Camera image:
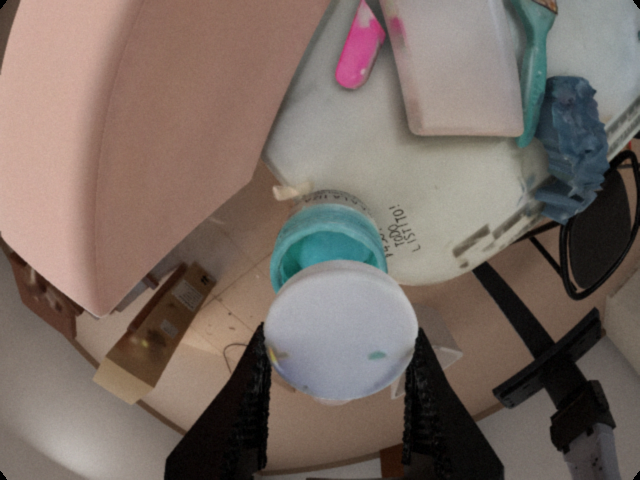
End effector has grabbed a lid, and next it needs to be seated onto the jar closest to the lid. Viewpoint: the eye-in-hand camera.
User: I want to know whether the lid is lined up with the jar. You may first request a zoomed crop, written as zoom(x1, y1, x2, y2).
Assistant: zoom(210, 110, 480, 380)
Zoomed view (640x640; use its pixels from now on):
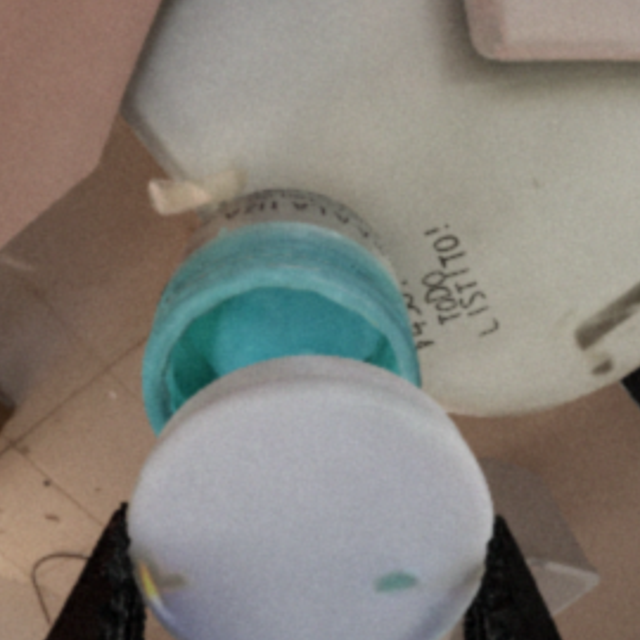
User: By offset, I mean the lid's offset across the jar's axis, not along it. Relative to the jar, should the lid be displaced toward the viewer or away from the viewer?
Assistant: Toward the viewer
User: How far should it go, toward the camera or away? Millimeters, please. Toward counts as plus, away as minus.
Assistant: +8 mm
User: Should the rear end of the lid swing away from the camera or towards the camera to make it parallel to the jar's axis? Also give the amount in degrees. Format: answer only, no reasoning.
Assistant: Away, 13 degrees
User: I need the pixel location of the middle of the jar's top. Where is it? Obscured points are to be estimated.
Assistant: (280, 405)
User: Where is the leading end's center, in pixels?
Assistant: (309, 516)
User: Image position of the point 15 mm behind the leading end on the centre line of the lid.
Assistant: (310, 556)
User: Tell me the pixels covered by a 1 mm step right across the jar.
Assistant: 4.3
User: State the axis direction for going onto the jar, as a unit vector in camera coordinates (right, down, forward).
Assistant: [0.05, -0.41, 0.91]
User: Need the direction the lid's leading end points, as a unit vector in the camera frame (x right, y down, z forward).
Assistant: [0.06, -0.19, 0.98]
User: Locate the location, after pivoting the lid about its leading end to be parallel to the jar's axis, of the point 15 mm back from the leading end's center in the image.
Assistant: (310, 570)
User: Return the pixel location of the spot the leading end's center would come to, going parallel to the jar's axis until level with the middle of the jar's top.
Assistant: (307, 432)
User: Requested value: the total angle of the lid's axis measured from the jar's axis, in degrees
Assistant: 13 degrees
